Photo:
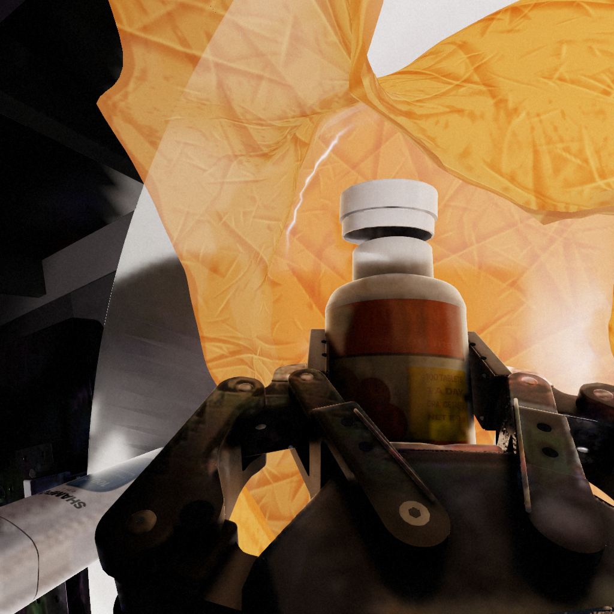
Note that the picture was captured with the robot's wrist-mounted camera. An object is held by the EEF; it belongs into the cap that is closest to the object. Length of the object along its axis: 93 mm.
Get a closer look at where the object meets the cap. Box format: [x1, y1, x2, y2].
[230, 150, 610, 530]
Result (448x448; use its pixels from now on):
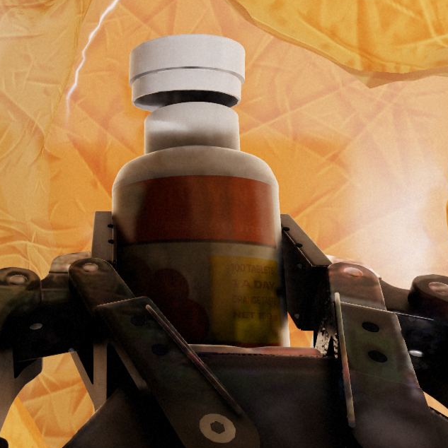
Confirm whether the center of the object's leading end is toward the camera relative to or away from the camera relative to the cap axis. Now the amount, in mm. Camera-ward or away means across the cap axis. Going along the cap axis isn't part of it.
away, 4.4 mm
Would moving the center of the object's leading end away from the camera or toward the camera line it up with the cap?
toward
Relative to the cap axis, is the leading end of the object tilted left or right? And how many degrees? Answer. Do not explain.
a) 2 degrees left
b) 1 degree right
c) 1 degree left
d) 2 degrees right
a
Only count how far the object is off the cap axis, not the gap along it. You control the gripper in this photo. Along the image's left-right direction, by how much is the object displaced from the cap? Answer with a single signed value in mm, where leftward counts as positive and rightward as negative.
-2.0 mm
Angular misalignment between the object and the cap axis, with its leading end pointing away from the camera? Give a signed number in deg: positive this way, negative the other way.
12
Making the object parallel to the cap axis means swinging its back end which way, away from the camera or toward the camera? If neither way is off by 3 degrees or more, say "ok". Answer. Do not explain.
away
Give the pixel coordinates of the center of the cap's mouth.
(184, 102)
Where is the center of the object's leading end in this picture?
(190, 121)
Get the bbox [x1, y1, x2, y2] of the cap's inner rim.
[134, 89, 238, 113]
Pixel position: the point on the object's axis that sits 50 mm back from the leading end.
(193, 262)
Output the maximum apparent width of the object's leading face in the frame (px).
94 px
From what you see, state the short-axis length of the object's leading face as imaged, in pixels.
36 px
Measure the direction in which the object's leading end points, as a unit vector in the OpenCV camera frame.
[0.03, -0.96, 0.27]
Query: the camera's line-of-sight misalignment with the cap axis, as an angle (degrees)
77 degrees
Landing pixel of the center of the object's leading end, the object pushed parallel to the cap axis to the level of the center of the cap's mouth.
(190, 105)
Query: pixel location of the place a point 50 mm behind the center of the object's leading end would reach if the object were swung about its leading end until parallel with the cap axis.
(187, 262)
